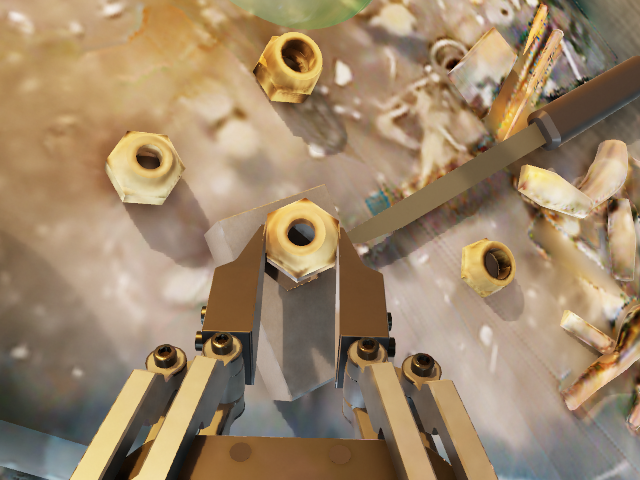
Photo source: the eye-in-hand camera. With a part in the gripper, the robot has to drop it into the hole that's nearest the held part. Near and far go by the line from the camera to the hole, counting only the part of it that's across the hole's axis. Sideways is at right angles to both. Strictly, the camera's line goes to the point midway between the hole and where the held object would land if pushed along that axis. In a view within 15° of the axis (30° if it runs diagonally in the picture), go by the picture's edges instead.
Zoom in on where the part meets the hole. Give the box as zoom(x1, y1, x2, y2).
zoom(230, 170, 380, 320)
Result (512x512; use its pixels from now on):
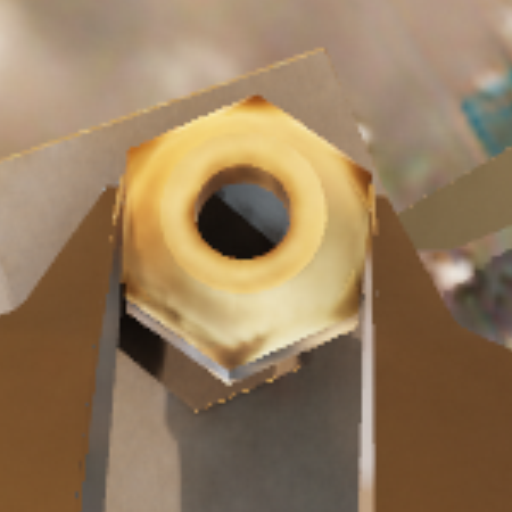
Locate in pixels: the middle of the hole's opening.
(208, 276)
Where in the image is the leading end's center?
(243, 251)
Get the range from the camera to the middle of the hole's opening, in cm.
22.3 cm
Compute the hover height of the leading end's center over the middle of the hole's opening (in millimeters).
11.1 mm
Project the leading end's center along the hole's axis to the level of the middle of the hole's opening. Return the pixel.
(205, 273)
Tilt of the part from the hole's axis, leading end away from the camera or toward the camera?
Away
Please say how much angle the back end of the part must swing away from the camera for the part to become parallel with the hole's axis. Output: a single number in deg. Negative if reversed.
18
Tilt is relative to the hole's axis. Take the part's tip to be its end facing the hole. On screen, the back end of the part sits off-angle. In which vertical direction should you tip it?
Down
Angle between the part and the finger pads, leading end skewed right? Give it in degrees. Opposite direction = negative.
0
